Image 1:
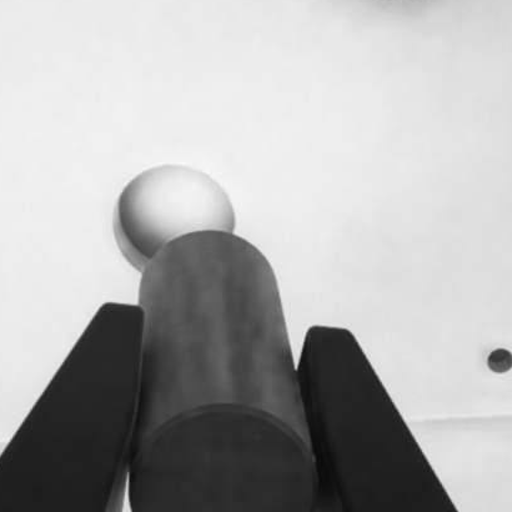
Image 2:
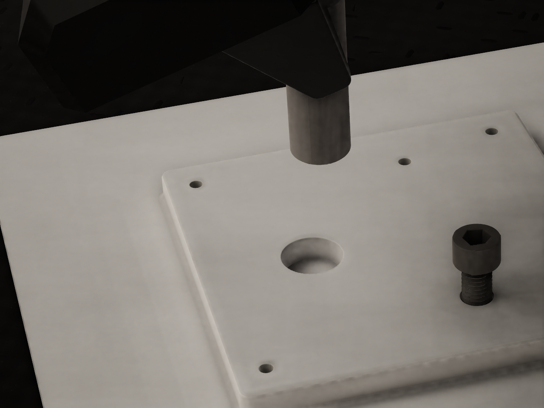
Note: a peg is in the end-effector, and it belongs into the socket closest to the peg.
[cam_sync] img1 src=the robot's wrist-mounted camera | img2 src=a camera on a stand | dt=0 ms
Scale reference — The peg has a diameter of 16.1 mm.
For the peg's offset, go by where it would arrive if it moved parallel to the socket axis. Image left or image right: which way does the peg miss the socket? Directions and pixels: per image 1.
Image right
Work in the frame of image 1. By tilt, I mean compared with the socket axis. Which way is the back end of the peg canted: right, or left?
It's canted right.
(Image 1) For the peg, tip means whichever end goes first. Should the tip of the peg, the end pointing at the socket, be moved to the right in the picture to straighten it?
Yes
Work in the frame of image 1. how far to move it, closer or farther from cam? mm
farther, 4.4 mm
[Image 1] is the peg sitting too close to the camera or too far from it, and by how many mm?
too close to the camera, 4.4 mm
